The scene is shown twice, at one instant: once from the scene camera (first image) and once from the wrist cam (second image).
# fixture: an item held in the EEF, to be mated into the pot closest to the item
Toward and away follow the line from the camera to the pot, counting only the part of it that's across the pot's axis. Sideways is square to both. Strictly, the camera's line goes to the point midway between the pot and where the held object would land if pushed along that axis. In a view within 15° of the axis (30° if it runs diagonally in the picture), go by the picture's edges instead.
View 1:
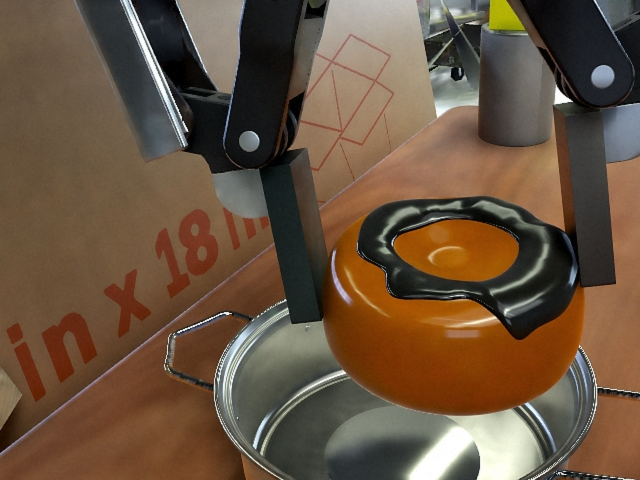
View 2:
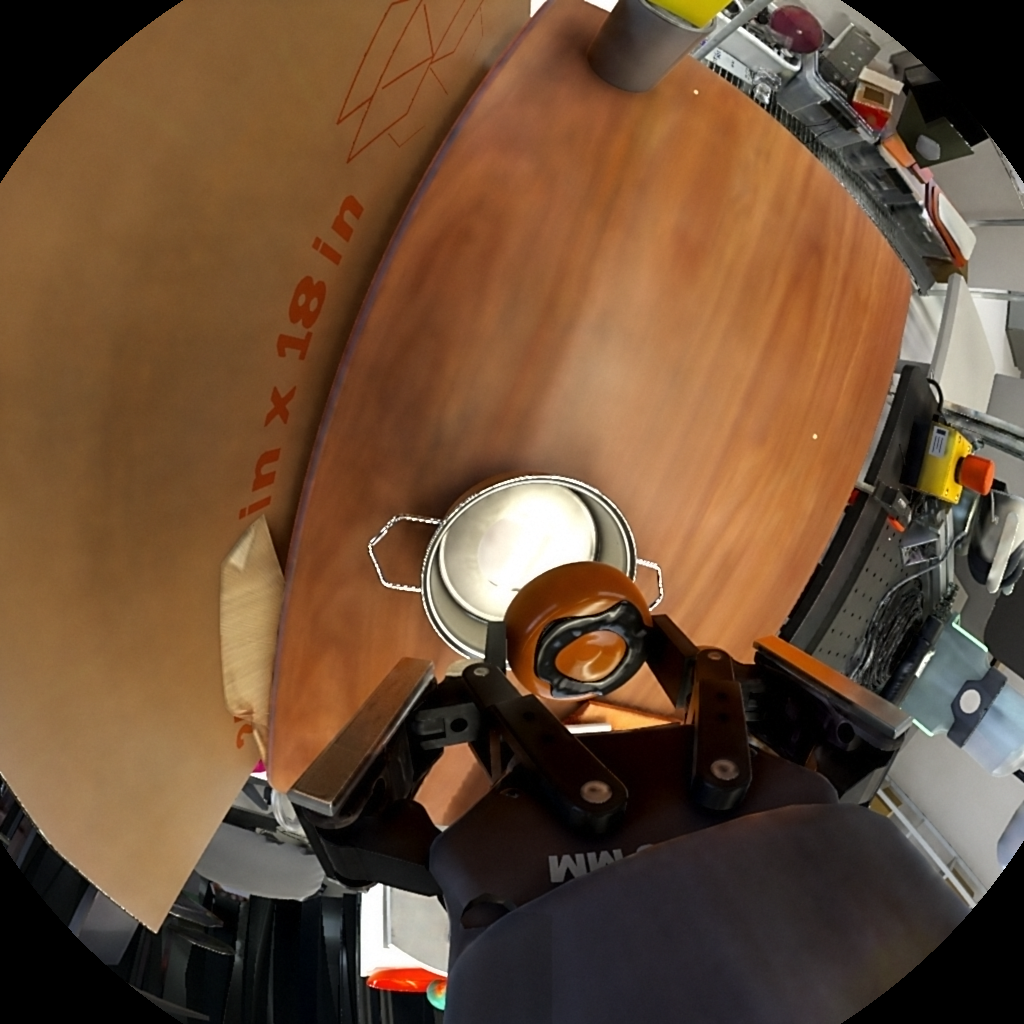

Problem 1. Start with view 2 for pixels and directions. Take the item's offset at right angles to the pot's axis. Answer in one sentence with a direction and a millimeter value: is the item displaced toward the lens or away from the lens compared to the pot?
It is displaced 12.8 mm away from the lens.
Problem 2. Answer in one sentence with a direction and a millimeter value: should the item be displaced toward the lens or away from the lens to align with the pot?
It should be displaced 12.8 mm toward the lens.
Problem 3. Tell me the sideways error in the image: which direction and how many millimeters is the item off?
Right, 7.7 mm
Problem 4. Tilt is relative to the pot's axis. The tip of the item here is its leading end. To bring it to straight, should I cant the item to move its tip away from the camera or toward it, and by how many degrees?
Tip away from the camera, 4°
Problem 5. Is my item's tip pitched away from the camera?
No.
